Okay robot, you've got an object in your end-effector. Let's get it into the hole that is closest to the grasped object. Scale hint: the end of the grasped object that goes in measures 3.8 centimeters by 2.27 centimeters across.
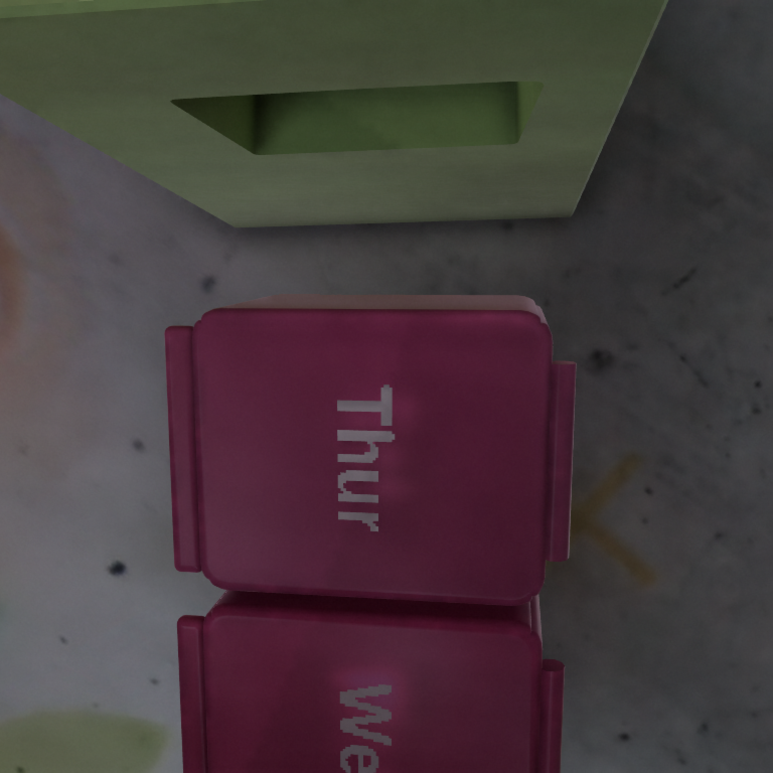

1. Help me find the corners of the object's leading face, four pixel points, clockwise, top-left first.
(190, 308), (260, 293), (541, 294), (550, 310)

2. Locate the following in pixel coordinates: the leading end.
(383, 300)

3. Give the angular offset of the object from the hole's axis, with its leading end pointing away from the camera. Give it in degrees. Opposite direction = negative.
-9

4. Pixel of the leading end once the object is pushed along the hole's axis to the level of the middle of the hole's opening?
(381, 88)

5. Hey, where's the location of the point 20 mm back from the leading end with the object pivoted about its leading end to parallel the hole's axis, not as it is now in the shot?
(384, 497)

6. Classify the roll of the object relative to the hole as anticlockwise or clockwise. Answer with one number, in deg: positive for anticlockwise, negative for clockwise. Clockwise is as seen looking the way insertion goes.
+1

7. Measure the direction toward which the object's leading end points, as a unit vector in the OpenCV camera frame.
[0.00, -0.99, -0.16]

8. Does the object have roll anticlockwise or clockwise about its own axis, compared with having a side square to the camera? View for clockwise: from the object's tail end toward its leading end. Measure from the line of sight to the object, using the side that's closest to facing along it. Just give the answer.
anticlockwise

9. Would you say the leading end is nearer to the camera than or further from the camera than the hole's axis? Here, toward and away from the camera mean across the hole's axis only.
nearer

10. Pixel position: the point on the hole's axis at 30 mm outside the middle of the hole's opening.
(369, 383)

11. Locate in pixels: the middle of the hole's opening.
(367, 123)

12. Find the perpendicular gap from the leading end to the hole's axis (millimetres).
12.0
